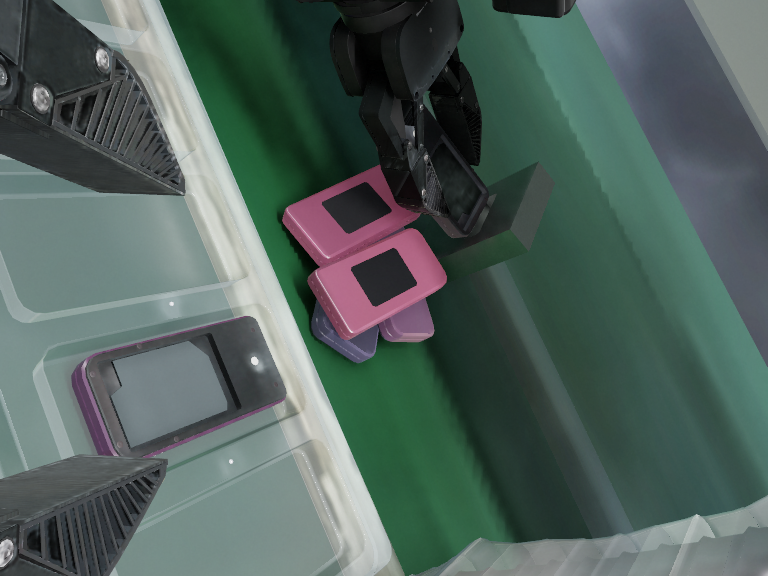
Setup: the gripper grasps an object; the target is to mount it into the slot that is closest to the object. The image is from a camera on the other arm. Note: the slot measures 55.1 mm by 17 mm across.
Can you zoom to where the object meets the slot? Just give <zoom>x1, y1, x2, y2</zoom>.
<zoom>370, 90, 570, 290</zoom>
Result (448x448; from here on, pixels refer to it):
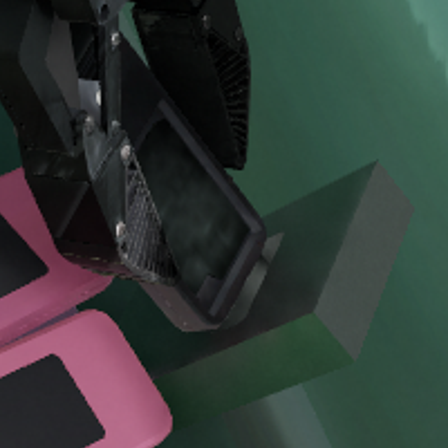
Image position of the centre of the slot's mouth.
(248, 281)
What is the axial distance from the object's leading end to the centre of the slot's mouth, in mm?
4.1 mm
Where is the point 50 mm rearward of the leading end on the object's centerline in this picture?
(157, 193)
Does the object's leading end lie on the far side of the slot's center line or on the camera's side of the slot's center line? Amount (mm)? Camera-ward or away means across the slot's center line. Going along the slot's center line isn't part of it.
Can't tell exactly from this view: somewhere between 8.0 mm to the camera's side and 3.0 mm to the far side. I'd look again from closer, or from another side.
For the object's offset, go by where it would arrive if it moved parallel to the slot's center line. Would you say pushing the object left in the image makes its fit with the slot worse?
Yes
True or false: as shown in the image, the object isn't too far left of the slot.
False
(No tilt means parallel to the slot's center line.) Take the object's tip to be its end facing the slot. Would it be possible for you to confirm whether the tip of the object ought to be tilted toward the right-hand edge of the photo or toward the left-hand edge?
It ought to be tilted toward the right-hand edge.
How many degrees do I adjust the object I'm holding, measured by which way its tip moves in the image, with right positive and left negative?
1.9°
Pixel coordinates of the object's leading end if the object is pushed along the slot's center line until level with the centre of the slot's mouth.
(238, 295)
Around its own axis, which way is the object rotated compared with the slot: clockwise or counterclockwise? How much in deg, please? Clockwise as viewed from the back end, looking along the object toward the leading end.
Clockwise, 12.0°
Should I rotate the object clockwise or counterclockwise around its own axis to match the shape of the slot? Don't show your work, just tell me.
Counterclockwise
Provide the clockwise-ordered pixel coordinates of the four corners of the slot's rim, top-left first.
(252, 245), (286, 229), (243, 321), (209, 336)
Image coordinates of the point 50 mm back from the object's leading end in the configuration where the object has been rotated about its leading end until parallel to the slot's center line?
(147, 189)
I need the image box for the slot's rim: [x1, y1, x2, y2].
[209, 229, 286, 336]
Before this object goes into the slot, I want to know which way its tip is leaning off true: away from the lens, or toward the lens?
Away from the lens
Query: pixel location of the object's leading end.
(232, 287)
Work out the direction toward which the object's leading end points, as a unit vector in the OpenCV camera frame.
[0.60, 0.61, 0.51]
